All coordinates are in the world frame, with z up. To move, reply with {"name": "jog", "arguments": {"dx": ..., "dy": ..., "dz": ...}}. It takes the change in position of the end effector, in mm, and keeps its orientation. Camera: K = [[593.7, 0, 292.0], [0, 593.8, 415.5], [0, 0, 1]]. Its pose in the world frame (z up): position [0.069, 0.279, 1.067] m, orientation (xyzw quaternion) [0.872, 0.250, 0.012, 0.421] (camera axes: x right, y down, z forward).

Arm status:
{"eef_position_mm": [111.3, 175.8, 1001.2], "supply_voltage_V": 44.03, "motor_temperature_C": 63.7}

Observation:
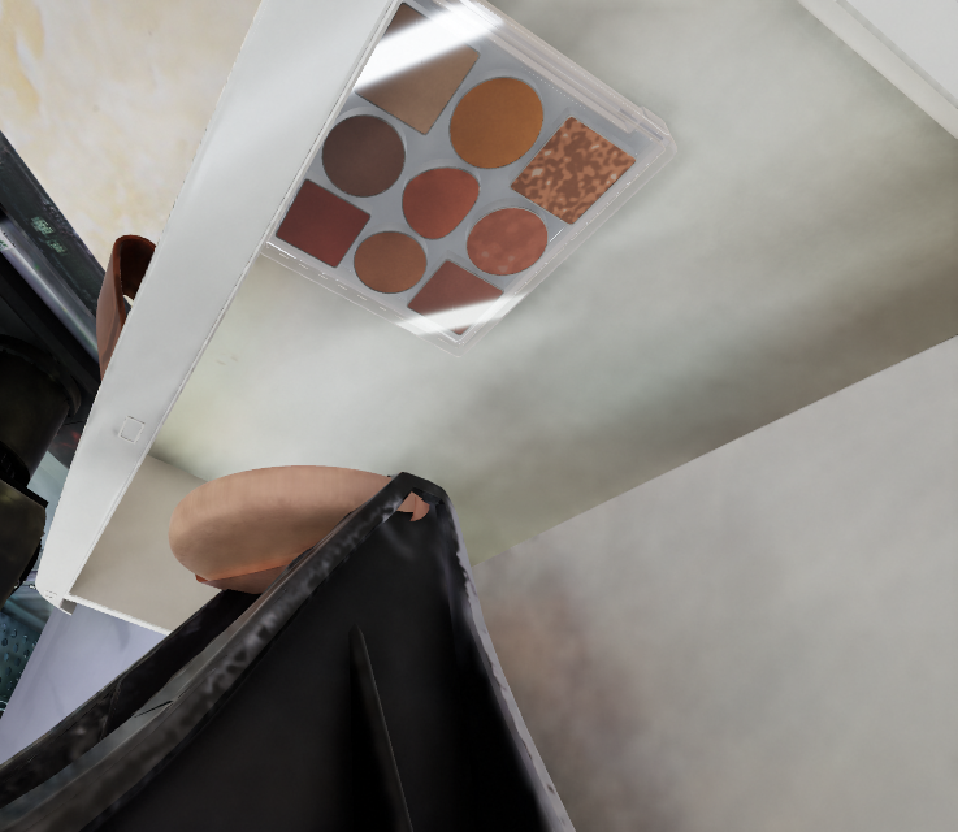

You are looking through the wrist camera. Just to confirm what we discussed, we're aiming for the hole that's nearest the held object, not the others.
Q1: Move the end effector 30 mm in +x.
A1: {"name": "jog", "arguments": {"dx": 30.0, "dy": 0.0, "dz": 0.0}}

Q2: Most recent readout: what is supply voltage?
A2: 44.03 V
